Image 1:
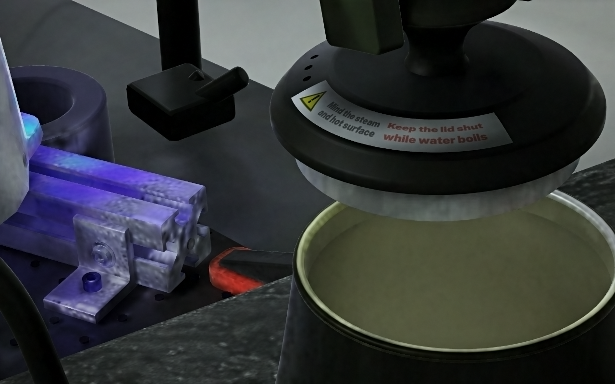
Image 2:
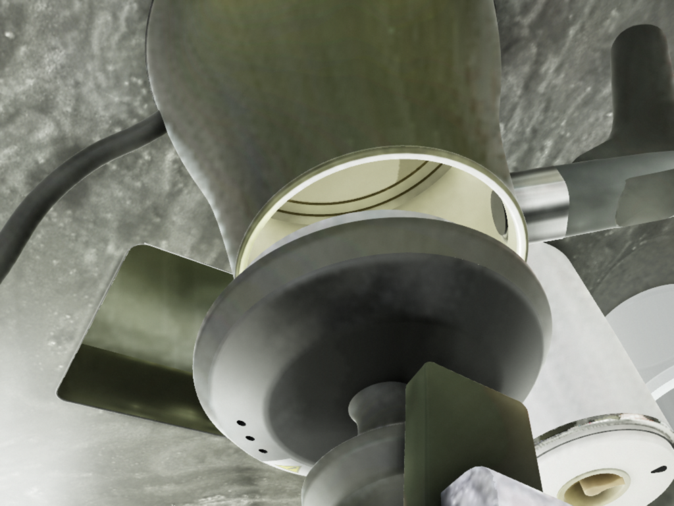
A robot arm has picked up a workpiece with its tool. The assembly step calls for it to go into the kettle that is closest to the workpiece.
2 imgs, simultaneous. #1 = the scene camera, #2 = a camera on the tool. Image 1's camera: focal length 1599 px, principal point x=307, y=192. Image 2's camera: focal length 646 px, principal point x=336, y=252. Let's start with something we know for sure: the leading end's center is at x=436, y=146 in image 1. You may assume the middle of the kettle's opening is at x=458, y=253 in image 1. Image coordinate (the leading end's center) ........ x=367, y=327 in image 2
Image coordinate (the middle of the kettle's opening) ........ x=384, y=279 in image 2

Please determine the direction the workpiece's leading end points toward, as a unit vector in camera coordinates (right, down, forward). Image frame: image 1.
[0.04, 0.86, 0.52]
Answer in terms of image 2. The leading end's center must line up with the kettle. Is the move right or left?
Right
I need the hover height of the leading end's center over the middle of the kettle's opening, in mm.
24.2 mm
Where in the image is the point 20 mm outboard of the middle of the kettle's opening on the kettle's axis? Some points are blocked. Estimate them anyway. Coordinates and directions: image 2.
x=399, y=332
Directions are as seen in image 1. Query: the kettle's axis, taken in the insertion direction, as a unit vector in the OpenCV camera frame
[0.04, 0.85, 0.52]
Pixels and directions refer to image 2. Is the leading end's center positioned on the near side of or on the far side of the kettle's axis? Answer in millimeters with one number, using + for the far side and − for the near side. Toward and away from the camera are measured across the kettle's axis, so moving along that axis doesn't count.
-9.2
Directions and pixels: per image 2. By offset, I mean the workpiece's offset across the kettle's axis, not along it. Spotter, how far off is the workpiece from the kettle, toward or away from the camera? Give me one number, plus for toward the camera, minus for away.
+9.2 mm
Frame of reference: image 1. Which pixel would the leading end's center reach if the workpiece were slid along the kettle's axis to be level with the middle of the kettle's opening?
x=436, y=230
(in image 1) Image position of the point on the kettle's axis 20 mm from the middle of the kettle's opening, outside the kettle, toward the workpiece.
x=458, y=184
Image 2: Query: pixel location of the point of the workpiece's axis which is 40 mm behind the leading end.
x=400, y=478
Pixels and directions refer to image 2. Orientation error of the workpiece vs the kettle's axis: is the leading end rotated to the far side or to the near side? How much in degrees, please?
0°
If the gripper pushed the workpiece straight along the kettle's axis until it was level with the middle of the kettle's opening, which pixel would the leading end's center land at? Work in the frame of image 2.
x=352, y=261
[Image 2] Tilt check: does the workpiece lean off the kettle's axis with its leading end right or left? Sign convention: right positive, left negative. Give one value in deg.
0
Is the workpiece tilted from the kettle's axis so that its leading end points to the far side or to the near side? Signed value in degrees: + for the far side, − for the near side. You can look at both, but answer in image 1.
0
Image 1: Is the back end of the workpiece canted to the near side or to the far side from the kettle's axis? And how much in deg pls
0°
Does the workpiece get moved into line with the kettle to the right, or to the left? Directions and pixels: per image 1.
right
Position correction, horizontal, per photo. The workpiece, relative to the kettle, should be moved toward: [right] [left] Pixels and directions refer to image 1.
Right
